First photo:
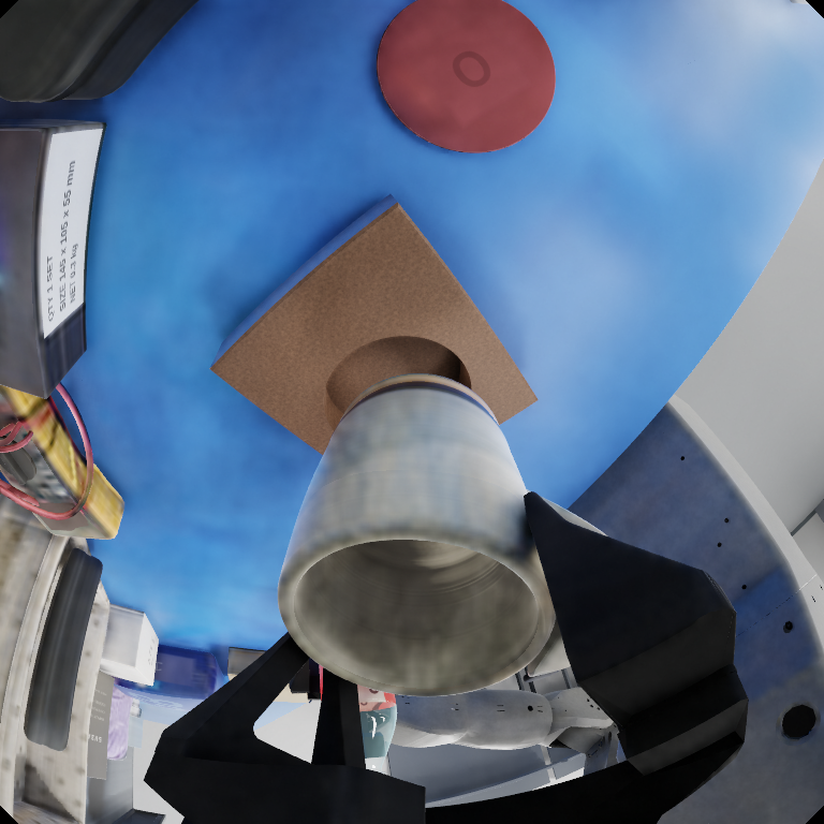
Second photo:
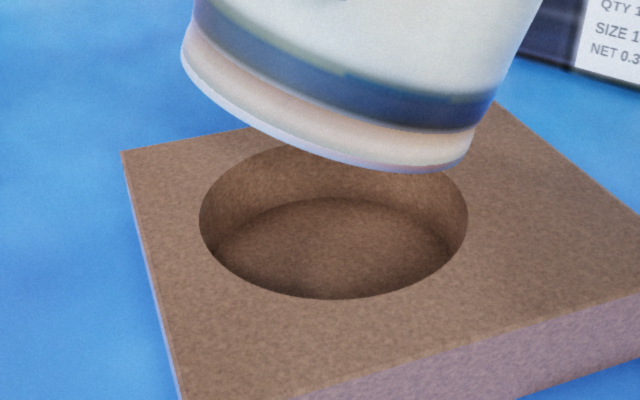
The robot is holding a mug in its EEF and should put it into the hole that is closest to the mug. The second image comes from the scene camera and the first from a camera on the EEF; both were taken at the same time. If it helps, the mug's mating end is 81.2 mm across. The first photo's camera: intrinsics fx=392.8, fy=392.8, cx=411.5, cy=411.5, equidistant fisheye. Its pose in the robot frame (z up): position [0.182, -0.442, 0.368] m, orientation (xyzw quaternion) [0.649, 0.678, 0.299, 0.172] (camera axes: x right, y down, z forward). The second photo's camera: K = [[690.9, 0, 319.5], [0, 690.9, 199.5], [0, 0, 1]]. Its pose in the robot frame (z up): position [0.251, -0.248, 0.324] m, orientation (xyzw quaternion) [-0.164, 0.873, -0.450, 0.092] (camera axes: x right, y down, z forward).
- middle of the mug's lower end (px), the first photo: [418, 454]
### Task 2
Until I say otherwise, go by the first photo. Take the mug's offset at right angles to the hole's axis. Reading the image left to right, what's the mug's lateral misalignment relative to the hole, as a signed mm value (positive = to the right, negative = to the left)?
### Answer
+4.0 mm
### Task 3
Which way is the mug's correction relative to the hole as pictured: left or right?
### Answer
Left
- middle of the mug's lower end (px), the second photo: [327, 92]
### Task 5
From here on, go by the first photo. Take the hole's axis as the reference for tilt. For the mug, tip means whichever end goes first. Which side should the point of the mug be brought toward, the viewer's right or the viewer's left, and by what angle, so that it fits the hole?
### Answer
The viewer's left, 8°
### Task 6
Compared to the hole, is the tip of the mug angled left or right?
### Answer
Right.
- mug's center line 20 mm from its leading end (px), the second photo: [353, 23]
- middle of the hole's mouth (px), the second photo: [333, 206]
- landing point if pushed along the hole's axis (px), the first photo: [406, 402]
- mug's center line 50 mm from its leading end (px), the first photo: [416, 519]
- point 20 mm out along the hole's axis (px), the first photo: [403, 426]
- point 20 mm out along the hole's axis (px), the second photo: [333, 151]
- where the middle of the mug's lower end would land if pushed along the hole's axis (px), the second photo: [328, 214]
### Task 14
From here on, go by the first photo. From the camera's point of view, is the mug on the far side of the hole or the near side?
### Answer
The far side
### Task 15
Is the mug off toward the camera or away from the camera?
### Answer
away from the camera
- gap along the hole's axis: 40.9 mm
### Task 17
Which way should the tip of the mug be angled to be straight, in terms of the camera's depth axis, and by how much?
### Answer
Toward the camera, 19°
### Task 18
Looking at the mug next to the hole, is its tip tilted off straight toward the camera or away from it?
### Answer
Its tip is tilted off away from the camera.
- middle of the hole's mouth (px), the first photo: [398, 402]
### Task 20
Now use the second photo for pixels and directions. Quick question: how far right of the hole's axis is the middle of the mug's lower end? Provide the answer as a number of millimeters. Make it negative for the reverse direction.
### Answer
-1.5
